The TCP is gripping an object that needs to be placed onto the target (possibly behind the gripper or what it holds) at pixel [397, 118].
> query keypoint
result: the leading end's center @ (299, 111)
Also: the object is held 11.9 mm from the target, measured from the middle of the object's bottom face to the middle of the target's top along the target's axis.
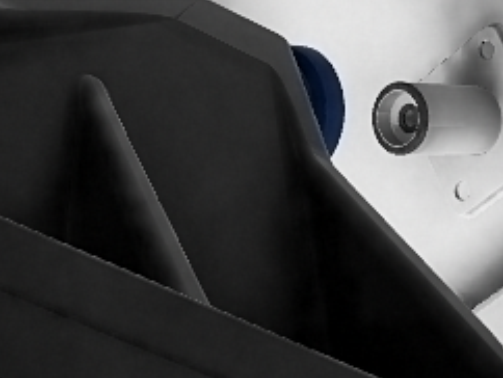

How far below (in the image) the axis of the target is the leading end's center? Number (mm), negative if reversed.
-0.5
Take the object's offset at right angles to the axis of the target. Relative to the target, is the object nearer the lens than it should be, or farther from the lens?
Farther
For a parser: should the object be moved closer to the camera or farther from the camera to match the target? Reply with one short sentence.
It should be moved closer to the camera.
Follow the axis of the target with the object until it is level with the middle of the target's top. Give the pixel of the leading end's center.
(367, 113)
